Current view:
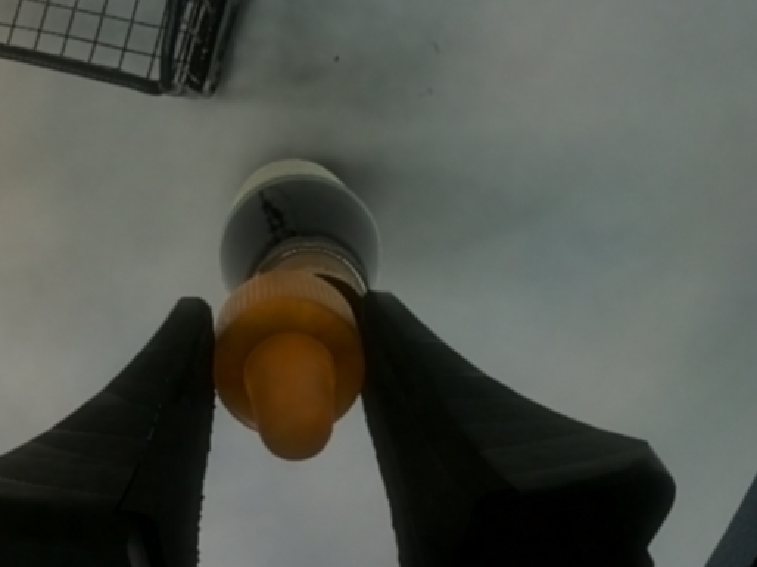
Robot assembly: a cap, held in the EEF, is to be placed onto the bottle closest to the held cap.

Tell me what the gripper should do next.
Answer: Shift the cap 7 mm to the right. Then push it straight on.
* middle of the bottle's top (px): (314, 327)
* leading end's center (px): (285, 338)
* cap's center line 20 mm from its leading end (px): (289, 373)
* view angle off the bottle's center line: 21 degrees
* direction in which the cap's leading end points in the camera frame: [-0.02, -0.10, 1.00]
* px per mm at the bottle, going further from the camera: 4.1
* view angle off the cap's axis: 20 degrees
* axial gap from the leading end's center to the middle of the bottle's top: 4 mm
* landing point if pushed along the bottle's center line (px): (285, 331)
